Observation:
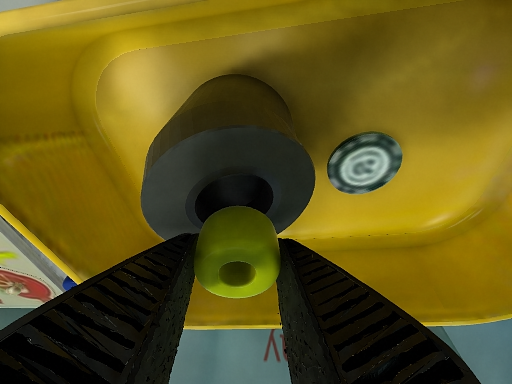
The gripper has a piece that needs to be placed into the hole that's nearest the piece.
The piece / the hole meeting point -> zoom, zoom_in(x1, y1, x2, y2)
zoom_in(140, 110, 320, 290)
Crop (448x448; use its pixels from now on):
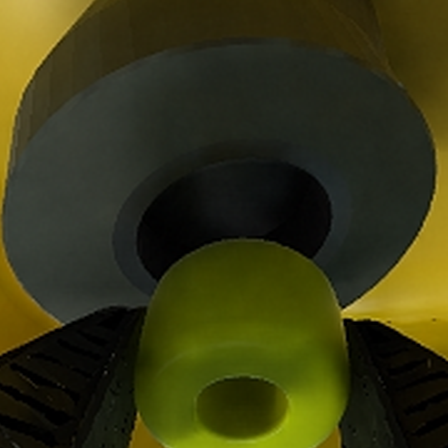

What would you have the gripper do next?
Swing the piece's rear end 10° right and 13° farther from the camera, pivoting on its leading end. Move the piece 1.4 mm right and 6.5 mm closer to the camera. Then slide it straight in.
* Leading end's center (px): (245, 304)
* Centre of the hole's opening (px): (237, 235)
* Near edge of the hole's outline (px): (219, 161)
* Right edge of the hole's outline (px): (332, 211)
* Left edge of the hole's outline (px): (139, 260)
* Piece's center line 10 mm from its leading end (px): (244, 354)
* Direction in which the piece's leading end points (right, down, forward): [-0.04, -0.54, 0.84]
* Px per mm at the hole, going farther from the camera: 4.4
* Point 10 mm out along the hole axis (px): (251, 286)
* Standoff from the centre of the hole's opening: 8.2 mm
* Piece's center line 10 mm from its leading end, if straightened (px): (259, 361)
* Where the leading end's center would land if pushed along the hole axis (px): (235, 263)
